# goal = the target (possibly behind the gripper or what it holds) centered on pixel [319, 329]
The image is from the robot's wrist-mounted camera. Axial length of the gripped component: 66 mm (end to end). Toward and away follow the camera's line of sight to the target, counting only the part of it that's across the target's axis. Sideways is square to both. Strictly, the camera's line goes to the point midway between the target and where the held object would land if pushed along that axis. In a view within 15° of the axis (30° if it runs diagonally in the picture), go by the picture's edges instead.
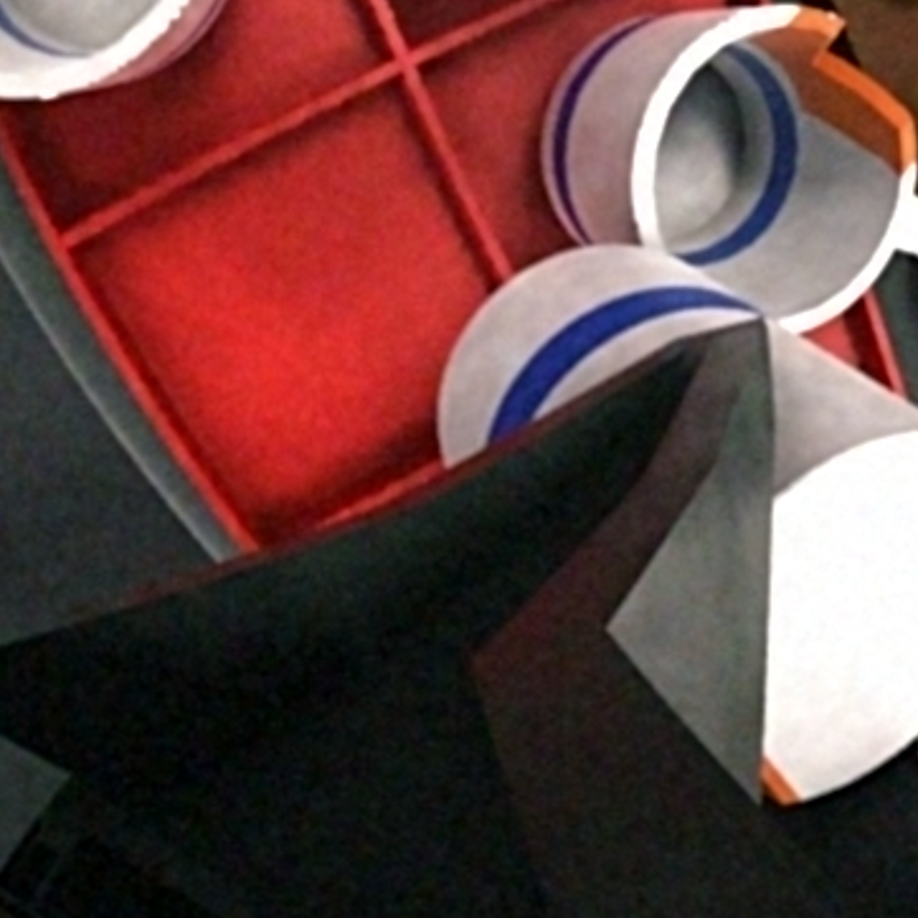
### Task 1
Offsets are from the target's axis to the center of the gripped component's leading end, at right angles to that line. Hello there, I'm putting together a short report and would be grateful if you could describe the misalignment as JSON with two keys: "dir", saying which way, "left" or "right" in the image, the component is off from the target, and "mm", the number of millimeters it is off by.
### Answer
{"dir": "right", "mm": 37.1}
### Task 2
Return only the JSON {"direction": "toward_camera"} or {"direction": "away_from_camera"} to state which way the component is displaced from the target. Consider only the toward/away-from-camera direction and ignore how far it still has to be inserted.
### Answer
{"direction": "away_from_camera"}
